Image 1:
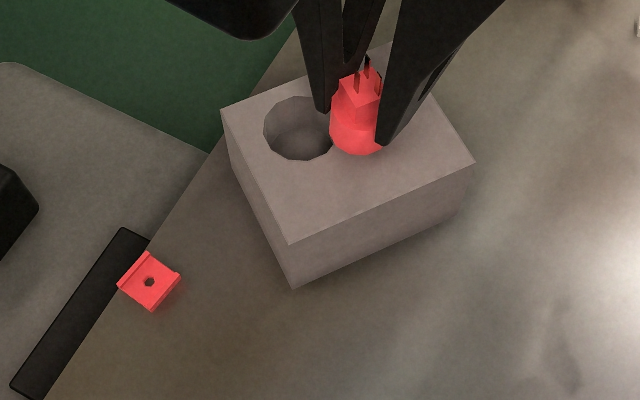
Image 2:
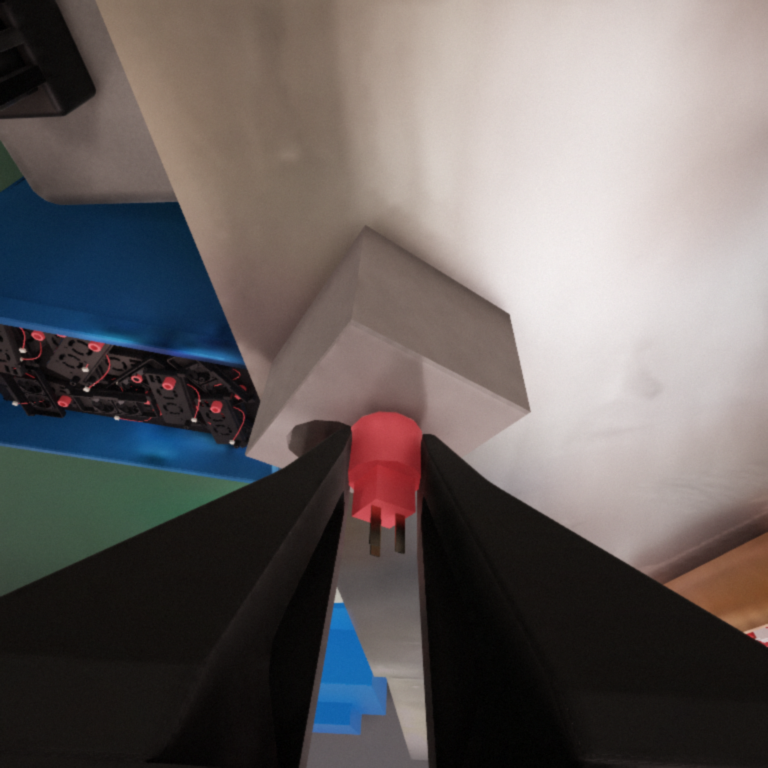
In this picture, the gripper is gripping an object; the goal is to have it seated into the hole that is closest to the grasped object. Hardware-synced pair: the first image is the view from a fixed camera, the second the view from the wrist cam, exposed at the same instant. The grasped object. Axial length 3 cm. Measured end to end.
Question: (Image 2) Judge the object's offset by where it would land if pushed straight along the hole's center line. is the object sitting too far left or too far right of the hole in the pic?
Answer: too far right
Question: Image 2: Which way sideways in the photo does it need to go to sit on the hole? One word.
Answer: left
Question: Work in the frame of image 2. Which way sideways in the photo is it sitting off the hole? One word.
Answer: right
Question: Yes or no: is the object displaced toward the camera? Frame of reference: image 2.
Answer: Yes
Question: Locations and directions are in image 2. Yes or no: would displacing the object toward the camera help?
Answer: No
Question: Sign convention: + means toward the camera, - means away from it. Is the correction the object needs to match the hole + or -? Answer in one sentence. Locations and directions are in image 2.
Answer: The correction is -.
